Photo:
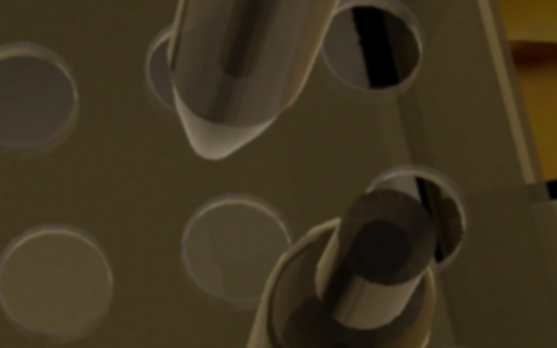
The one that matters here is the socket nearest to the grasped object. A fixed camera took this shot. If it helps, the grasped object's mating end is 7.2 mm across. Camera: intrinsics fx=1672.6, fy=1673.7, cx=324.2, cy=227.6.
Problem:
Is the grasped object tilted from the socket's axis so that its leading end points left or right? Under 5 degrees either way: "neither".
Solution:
neither
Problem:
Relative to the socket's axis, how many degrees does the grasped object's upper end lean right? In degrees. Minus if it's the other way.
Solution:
3
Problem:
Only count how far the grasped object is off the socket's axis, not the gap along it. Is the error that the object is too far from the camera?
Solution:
No
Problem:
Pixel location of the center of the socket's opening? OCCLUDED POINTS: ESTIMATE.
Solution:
[238, 247]
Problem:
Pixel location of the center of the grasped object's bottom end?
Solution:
[210, 142]
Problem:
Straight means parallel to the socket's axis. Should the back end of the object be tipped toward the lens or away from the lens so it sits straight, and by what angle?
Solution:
Toward the lens, 2°
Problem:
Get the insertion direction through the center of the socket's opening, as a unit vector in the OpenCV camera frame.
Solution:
[-0.12, 0.30, 0.95]
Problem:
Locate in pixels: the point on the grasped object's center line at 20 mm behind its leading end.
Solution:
[243, 42]
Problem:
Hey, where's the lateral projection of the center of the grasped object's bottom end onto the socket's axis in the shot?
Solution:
[267, 130]
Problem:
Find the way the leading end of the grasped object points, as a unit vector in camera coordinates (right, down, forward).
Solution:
[-0.18, 0.32, 0.93]
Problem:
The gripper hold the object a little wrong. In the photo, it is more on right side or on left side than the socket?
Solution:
Left side
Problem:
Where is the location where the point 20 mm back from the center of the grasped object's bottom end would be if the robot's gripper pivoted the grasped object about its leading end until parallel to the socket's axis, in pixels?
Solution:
[226, 47]
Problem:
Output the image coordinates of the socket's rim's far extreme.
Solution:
[248, 198]
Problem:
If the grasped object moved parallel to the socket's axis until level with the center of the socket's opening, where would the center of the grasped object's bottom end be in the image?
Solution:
[192, 258]
